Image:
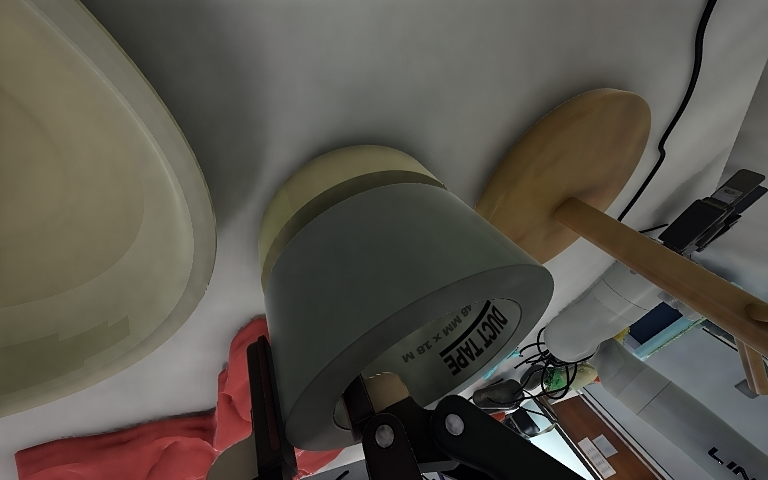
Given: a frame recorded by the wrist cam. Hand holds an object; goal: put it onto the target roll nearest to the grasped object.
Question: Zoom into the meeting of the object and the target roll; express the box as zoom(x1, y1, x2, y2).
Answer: zoom(90, 50, 520, 480)
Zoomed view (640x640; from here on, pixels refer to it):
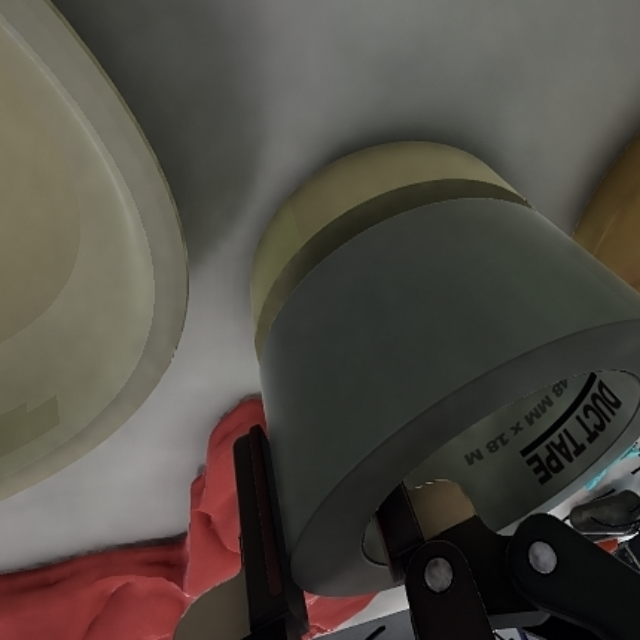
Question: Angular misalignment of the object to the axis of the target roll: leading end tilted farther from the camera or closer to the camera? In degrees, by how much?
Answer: 0°
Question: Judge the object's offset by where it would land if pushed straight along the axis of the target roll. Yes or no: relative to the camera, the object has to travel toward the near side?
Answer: No
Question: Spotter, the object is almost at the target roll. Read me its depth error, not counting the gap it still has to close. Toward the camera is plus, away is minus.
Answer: +9.8 mm
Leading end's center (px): (433, 343)
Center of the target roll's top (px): (423, 323)
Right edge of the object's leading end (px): (568, 263)
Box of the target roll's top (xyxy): [256, 178, 552, 422]
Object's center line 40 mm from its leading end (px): (497, 454)
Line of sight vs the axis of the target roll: 50°
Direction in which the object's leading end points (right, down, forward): [-0.41, -0.60, 0.68]
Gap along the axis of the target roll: 17.3 mm
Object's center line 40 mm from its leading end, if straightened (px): (497, 454)
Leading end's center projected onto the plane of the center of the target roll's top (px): (414, 308)
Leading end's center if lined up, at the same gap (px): (443, 357)
